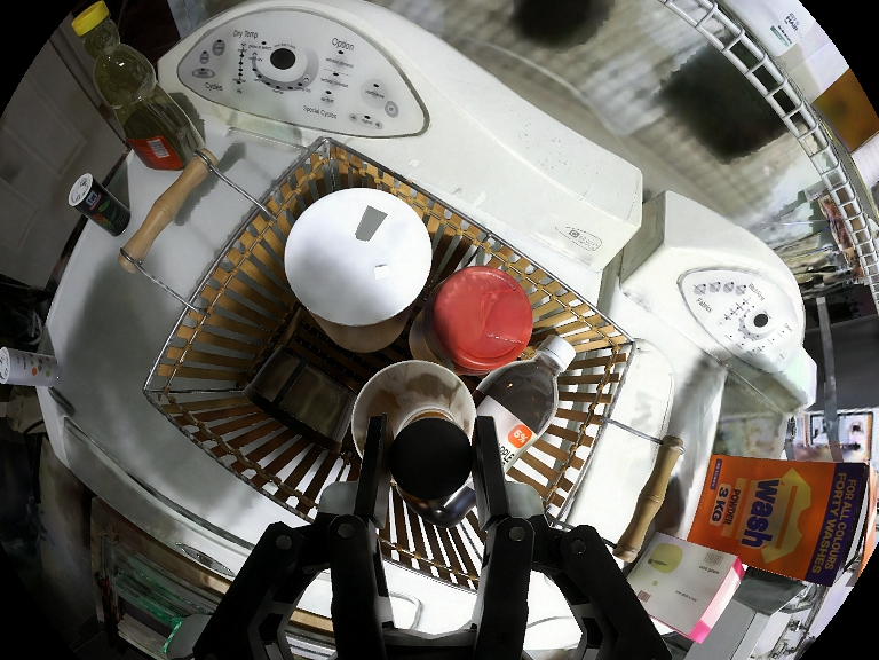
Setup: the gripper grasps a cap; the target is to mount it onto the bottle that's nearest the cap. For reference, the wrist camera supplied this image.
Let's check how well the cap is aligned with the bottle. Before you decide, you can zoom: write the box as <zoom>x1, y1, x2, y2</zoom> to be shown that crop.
<zoom>350, 370, 500, 520</zoom>
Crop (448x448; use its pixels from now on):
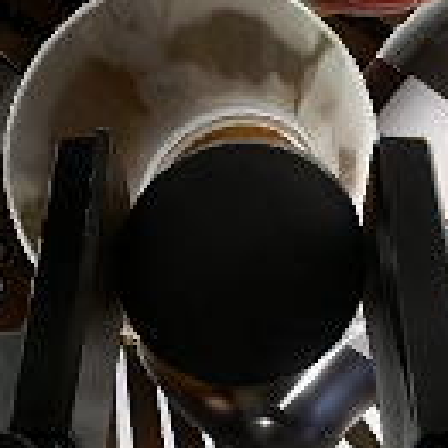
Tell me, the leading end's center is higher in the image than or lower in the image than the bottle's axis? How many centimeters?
0.47 cm lower
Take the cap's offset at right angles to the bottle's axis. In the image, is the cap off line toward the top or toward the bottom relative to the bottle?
Toward the bottom
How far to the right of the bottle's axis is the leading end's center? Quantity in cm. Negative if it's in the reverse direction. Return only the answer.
-0.04
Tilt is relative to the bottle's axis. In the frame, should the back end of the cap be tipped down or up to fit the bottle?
down
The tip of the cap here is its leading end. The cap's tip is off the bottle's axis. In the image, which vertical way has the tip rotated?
Down
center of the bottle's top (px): (242, 210)
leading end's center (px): (246, 252)
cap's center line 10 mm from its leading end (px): (243, 262)
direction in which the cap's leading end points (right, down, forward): [0.01, 0.24, 0.97]
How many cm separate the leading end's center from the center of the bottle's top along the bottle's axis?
Hard to tell when looking along the axis: roughly 0.00 to 1.30 cm. A side view would help.
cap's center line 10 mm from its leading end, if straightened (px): (262, 268)
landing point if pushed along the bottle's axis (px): (238, 245)
